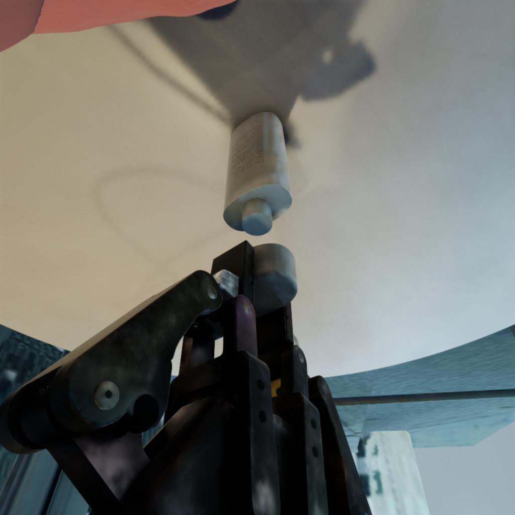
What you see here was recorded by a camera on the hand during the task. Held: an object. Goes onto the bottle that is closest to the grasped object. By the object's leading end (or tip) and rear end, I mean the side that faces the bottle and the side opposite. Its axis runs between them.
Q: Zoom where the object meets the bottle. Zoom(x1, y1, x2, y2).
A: zoom(190, 180, 320, 310)
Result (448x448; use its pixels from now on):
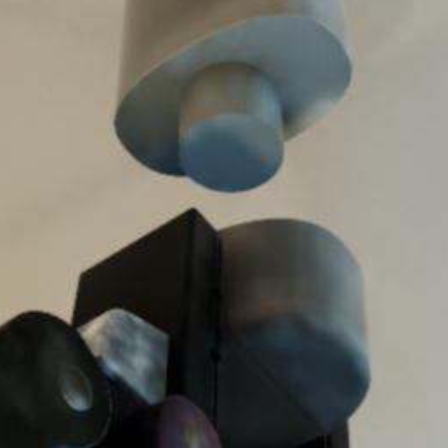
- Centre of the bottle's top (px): x=231, y=154
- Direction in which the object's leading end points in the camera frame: [0.04, -0.64, 0.77]
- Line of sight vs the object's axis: 42°
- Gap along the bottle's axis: 33.5 mm
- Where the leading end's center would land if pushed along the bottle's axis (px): x=219, y=162

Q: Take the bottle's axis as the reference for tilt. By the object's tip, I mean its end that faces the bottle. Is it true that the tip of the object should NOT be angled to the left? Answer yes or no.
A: no

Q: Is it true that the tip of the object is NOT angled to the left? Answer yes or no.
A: yes

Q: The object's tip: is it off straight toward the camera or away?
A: Away, by 8°.

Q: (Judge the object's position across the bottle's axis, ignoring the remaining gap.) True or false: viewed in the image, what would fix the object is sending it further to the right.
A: True

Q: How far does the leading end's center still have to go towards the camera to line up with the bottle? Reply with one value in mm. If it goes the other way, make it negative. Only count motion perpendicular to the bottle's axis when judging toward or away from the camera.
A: +1.7

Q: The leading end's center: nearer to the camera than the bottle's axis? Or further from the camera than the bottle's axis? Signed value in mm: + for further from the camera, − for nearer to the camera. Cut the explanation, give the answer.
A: +1.7
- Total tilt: 9°
